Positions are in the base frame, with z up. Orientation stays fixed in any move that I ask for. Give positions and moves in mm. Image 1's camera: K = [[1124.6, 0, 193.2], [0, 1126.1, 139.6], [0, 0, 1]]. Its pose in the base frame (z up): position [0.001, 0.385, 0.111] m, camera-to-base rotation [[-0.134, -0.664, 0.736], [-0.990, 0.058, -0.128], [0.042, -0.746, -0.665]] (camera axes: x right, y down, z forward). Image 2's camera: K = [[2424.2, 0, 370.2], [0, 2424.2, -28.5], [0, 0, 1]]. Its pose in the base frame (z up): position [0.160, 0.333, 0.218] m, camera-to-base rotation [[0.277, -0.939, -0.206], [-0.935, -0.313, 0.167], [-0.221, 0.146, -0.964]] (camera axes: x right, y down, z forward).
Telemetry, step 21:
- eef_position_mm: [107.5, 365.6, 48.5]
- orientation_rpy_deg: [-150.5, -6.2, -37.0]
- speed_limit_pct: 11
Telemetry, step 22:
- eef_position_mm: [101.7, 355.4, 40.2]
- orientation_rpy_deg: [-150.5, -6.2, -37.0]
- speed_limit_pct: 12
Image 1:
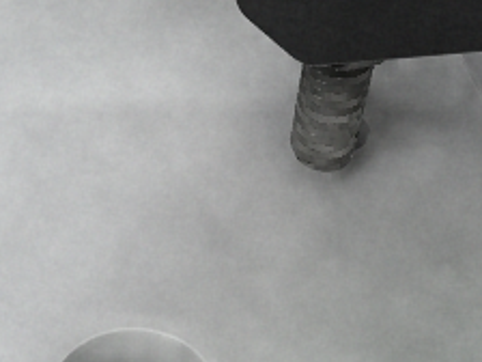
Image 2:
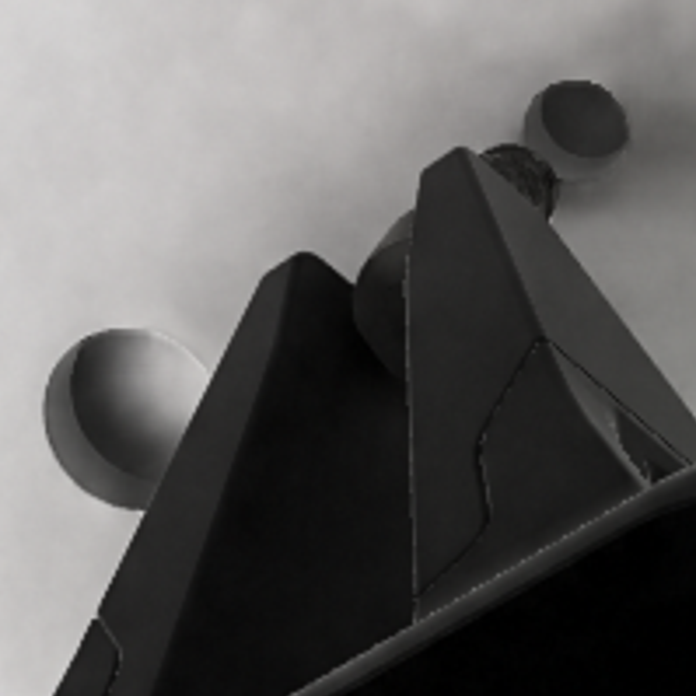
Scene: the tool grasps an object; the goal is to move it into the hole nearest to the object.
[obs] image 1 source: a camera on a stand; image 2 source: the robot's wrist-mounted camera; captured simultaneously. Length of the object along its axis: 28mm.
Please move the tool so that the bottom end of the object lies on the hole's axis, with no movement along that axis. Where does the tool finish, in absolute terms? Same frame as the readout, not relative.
[107.6, 351.9, 40.2]

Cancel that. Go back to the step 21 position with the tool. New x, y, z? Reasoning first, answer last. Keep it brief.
Now at [101.7, 355.4, 40.2]
Move by [5.8, 10.2, 8.3]
x: 101.7 + 5.8 = 107.5
y: 355.4 + 10.2 = 365.6
z: 40.2 + 8.3 = 48.5
So: [107.5, 365.6, 48.5]

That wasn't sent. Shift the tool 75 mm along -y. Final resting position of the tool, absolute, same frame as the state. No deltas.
[101.7, 280.4, 40.2]
